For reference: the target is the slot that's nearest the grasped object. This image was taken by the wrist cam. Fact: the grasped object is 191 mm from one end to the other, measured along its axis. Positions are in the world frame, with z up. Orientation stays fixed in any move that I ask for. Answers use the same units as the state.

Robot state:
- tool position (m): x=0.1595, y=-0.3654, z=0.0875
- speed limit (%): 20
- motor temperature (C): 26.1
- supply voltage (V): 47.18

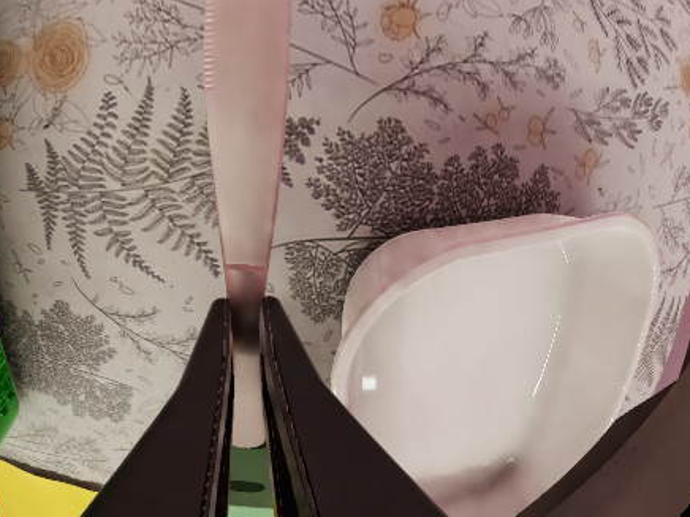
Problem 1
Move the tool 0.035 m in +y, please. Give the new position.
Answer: x=0.1595, y=-0.3304, z=0.0875
